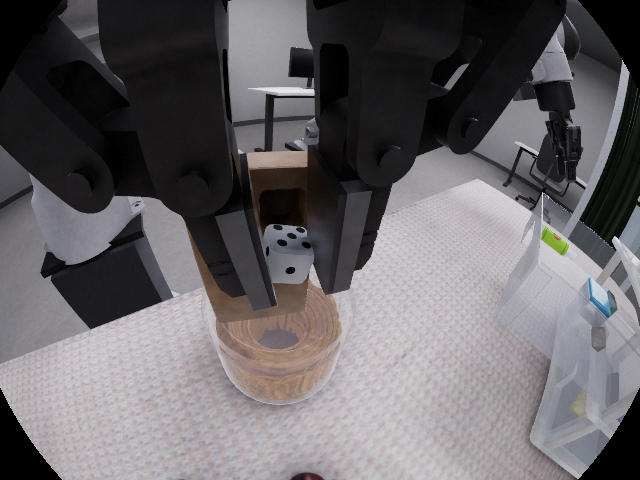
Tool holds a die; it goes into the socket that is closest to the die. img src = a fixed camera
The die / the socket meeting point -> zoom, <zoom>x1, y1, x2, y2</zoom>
<zoom>230, 170, 350, 290</zoom>
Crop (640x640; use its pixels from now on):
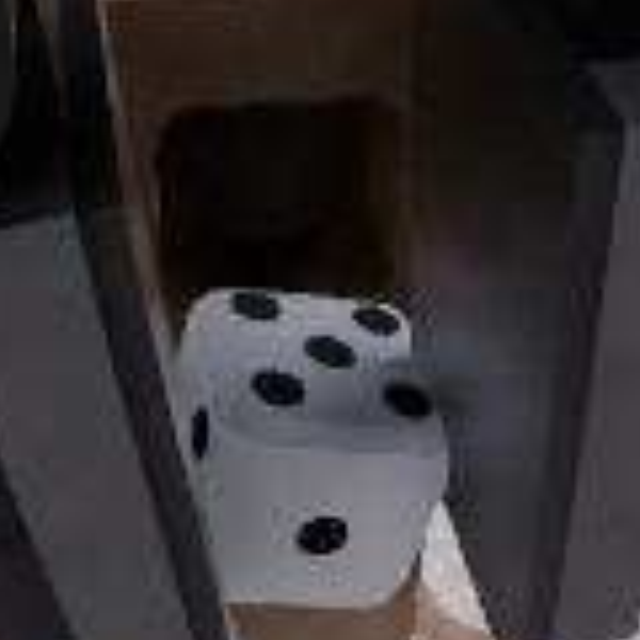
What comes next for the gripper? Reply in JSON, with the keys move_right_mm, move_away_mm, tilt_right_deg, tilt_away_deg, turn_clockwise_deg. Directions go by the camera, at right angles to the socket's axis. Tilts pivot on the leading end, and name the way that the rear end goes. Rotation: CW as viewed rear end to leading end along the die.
{"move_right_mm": 3.4, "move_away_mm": -9.2, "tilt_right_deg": 0, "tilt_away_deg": 1, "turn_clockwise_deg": -14}
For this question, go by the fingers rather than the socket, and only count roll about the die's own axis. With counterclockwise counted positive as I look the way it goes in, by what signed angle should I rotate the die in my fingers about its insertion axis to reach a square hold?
21°
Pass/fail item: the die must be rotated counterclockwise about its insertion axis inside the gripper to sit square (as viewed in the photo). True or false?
True
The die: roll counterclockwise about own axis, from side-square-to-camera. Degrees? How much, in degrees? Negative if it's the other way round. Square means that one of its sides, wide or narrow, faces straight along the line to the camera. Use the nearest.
-27
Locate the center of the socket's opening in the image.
x=281, y=211
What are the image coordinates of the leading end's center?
x=275, y=373
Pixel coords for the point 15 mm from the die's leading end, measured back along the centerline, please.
x=321, y=533
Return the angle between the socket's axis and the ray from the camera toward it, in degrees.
34 degrees
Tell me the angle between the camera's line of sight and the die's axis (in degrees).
40 degrees
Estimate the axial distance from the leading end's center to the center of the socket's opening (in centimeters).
0.4 cm
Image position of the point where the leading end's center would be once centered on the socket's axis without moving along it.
x=293, y=249
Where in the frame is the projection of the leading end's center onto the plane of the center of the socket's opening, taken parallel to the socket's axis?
x=264, y=332
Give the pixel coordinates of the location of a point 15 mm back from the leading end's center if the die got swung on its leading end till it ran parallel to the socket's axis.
x=322, y=534
